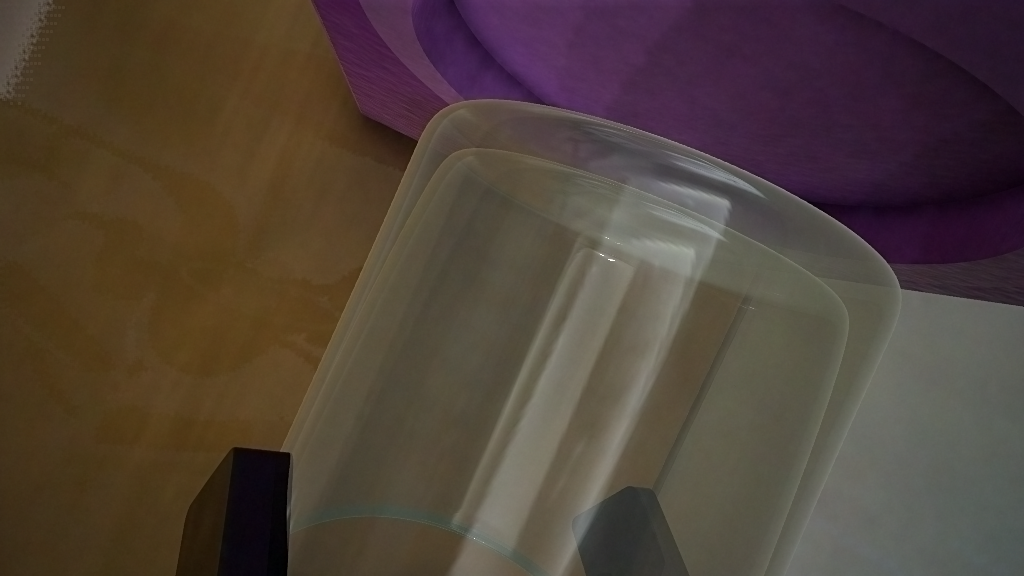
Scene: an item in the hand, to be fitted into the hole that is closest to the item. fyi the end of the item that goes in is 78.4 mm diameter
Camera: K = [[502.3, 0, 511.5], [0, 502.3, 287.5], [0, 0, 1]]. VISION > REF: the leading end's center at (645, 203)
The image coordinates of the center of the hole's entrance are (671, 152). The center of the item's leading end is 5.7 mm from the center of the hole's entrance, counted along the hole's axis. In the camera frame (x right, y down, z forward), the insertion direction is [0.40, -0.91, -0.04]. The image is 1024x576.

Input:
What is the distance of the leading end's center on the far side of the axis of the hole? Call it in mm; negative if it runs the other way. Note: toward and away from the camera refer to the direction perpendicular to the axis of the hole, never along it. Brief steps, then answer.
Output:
Leading end at (645, 203), hole at (671, 152)
Gap along the axis ≈ 5.7 mm
Pushed straight in, it lands at (659, 172)
Its miss has a component of 22.7 px away from the camera
Scale that way ≈ 1.86 px/mm
Offset = 22.7 / 1.86 = 12.2 mm
=> 12.2

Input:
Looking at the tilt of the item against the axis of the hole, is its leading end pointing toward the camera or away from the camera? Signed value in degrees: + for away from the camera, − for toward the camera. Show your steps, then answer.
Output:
If it were straight, the item would be seen about 78° from end-on
It's seen about 78° from end-on
Its back end leans 78 - 78 = 0°
=> 0

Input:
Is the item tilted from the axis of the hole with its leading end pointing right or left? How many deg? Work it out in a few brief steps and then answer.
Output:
Leading end at (645, 203)
50 mm back along its center line: (531, 462)
If it were straight, that would be at (530, 461)
The difference has a component of 1.5 px right
At about 5.71 px/mm, that's 1.5 / 5.71 = 0.3 mm
Its back end leans asin(0.3 / 50) = 0° that way
=> 0°

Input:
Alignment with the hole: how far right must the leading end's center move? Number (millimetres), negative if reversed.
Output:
0.4
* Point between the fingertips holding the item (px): (463, 444)
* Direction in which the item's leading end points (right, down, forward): [0.40, -0.92, -0.04]
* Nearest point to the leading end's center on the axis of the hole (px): (655, 188)
